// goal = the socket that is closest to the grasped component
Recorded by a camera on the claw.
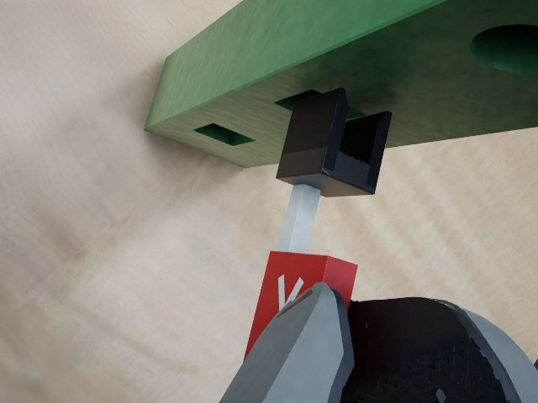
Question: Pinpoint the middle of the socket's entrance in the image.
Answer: (318, 108)
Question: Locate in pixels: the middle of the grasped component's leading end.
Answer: (342, 107)
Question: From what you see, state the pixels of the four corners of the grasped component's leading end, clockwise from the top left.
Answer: (293, 101), (340, 86), (393, 112), (343, 124)
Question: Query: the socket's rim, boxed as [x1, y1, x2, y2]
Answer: [272, 89, 367, 125]
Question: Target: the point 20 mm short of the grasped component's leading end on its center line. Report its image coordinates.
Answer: (322, 190)
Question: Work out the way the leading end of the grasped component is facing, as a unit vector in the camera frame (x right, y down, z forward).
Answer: [0.24, -0.96, 0.17]
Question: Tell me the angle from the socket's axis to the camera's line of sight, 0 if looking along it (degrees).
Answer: 71
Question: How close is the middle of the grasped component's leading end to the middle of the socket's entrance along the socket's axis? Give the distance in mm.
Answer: 2 mm
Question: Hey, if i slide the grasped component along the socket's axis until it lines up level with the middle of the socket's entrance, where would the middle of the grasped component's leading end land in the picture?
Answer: (344, 98)
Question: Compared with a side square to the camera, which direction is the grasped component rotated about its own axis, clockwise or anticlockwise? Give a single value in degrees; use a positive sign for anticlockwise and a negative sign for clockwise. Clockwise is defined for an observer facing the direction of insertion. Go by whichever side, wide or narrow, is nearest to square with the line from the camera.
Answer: -34
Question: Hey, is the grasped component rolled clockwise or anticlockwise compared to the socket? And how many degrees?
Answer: 2 deg clockwise
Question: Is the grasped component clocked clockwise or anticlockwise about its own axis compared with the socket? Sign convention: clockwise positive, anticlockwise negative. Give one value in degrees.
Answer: 2
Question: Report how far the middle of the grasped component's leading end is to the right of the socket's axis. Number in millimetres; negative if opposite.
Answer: 5
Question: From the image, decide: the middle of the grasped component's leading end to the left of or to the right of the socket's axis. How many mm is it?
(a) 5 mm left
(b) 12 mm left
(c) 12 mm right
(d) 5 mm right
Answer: d
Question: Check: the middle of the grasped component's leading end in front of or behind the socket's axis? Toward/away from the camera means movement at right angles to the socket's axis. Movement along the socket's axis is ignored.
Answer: In front
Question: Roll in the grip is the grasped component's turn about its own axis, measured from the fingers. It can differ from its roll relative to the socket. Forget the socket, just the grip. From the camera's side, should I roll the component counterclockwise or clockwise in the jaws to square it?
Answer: counterclockwise
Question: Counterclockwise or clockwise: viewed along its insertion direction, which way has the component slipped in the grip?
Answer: It has slipped clockwise in the grip.
